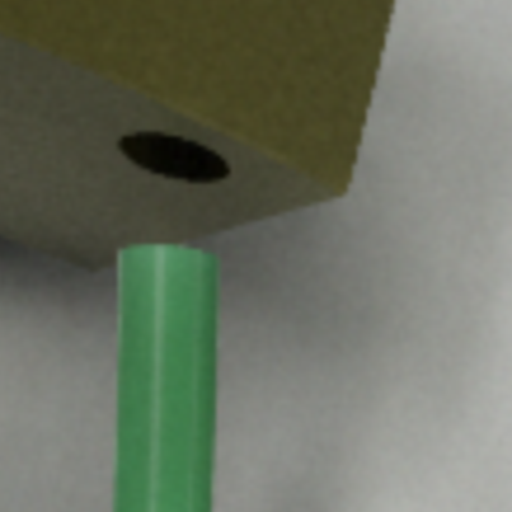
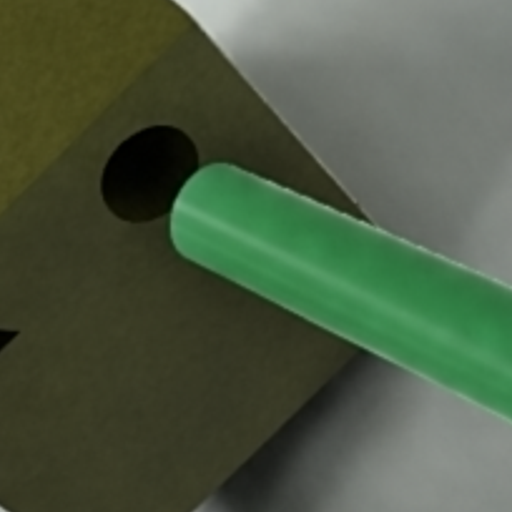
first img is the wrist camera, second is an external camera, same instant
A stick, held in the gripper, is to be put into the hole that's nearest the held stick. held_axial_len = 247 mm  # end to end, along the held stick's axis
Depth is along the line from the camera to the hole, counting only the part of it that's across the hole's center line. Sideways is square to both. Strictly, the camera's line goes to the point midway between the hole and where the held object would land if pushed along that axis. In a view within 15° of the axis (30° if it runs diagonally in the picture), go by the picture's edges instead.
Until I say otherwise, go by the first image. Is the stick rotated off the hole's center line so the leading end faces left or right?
left
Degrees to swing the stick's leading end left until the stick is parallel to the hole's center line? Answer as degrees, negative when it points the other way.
-13
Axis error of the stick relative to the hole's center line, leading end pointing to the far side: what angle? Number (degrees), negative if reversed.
-7
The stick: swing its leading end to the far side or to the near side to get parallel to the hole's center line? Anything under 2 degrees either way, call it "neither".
far side
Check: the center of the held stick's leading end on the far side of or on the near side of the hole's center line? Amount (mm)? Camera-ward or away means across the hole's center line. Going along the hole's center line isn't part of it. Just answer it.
0 mm
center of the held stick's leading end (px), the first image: (169, 256)
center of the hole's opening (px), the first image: (174, 157)
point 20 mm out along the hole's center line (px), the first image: (116, 367)
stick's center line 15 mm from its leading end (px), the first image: (164, 430)
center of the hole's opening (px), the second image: (150, 174)
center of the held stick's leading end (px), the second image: (210, 212)
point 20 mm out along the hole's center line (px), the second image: (277, 305)
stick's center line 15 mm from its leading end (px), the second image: (348, 278)
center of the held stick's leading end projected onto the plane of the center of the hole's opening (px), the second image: (154, 155)
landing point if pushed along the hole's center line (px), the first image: (195, 161)
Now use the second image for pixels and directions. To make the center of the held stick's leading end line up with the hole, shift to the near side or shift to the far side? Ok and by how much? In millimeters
1 mm to the far side
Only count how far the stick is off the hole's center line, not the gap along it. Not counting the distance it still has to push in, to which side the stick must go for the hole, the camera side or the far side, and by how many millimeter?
To the far side, 1 mm.
